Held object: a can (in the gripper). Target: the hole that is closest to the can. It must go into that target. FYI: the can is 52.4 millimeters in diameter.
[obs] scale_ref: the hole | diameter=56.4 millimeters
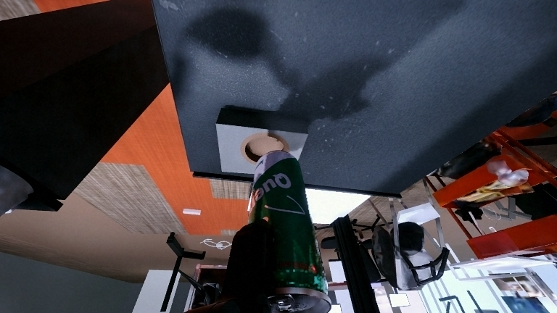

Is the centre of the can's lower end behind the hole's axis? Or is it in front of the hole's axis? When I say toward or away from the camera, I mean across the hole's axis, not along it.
in front
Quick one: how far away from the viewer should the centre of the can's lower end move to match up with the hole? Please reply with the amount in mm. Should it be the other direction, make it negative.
+15.3
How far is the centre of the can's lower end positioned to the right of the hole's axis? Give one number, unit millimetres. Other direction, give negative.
+16.2
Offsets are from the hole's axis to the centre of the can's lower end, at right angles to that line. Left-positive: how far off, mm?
-16.2 mm
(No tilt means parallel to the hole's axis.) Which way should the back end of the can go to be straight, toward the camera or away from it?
Away from the camera, by 15°.
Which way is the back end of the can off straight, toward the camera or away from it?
Toward the camera, by 15°.
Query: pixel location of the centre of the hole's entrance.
[265, 151]
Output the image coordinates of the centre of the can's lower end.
[277, 166]
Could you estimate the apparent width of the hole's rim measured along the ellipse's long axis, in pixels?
40
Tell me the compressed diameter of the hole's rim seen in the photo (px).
27
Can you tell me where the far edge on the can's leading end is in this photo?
[277, 181]
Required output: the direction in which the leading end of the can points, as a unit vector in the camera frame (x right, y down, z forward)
[-0.03, -0.55, 0.83]
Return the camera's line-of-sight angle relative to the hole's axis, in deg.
46
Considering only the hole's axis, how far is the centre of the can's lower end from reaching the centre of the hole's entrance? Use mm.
39.8 mm
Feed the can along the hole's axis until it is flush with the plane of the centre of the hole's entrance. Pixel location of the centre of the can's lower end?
[276, 143]
